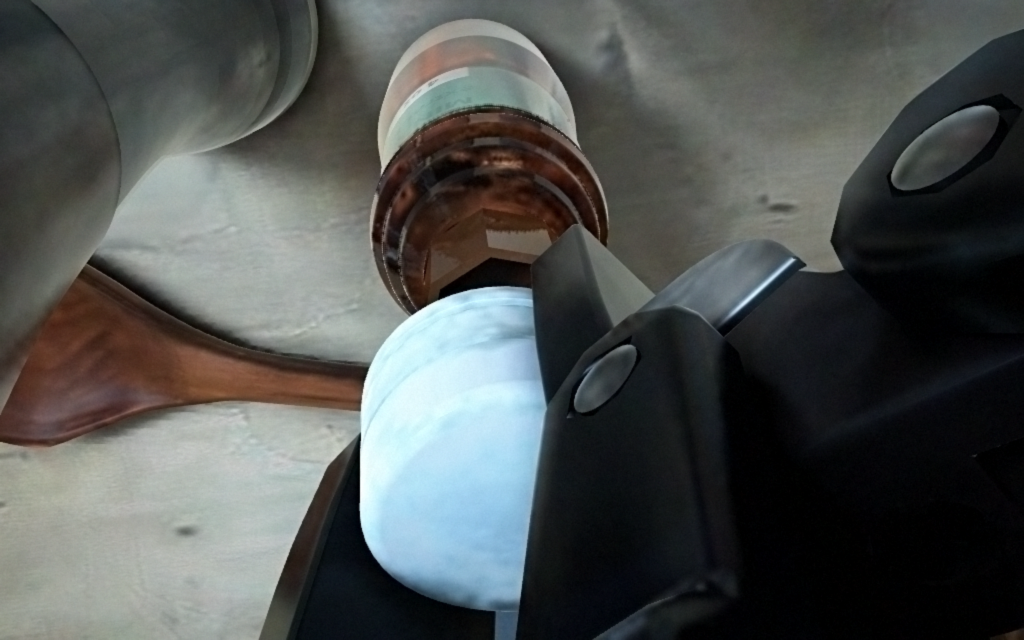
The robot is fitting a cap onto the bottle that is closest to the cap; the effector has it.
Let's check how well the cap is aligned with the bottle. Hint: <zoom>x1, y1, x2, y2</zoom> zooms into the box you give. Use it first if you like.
<zoom>170, 80, 730, 640</zoom>
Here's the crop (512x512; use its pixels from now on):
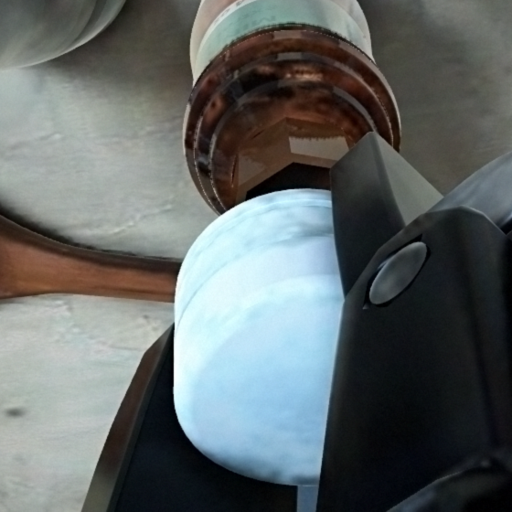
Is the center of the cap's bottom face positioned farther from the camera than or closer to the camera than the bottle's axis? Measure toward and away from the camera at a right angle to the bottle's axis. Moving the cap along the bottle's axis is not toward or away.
Closer
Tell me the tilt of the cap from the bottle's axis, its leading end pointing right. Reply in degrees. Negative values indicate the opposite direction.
-2
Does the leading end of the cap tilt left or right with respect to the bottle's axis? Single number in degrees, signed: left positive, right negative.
2
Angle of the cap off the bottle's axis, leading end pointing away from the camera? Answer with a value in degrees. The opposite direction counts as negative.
-1
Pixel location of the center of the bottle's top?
(306, 226)
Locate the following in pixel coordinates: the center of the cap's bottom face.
(298, 294)
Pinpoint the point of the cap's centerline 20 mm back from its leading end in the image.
(319, 405)
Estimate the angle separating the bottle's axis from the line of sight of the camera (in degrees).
28 degrees
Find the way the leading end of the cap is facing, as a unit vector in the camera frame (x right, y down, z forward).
[-0.12, -0.46, 0.88]
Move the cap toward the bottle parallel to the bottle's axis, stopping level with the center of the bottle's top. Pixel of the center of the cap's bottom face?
(288, 208)
